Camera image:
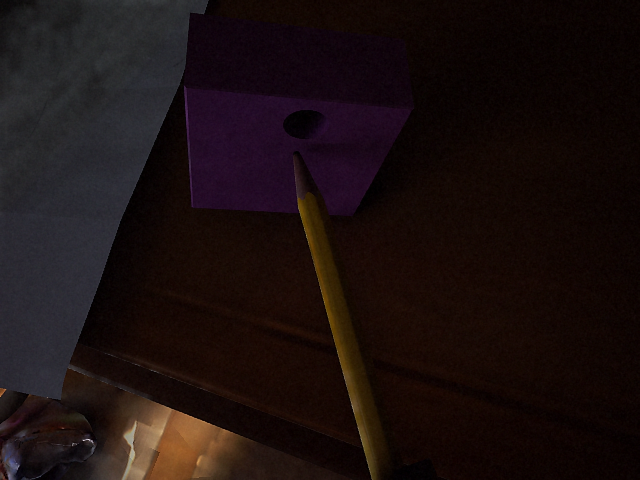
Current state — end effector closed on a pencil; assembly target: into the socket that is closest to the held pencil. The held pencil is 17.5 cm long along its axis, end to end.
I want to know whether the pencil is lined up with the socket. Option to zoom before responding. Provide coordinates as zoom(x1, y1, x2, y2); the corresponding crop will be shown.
zoom(210, 80, 380, 250)
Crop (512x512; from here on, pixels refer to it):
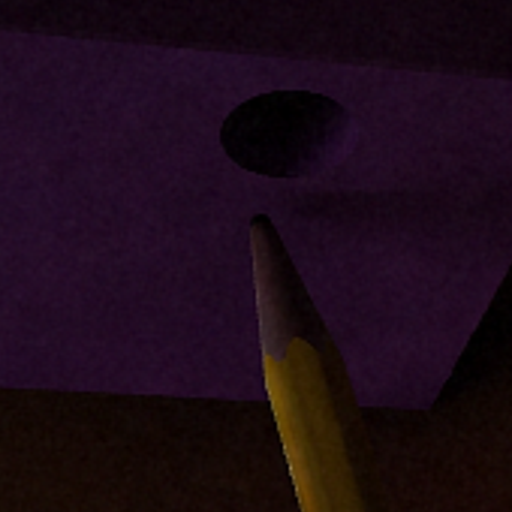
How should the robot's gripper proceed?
Swing the pencil's back end 12 degrees to the left and 3 degrees further from the camera, pivoting on its leading end. Move the pencil 3.0 mm to the right and 9.5 mm nearer to the camera. Then guide it straight in.
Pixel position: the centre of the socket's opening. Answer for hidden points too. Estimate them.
[289, 135]
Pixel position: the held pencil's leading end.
[258, 216]
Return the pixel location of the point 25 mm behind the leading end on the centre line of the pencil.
[324, 450]
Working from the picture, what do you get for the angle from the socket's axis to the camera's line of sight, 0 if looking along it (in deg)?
53 degrees
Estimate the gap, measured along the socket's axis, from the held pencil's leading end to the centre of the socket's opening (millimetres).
1.8 mm
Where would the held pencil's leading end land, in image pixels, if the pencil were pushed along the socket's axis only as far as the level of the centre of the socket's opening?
[258, 199]
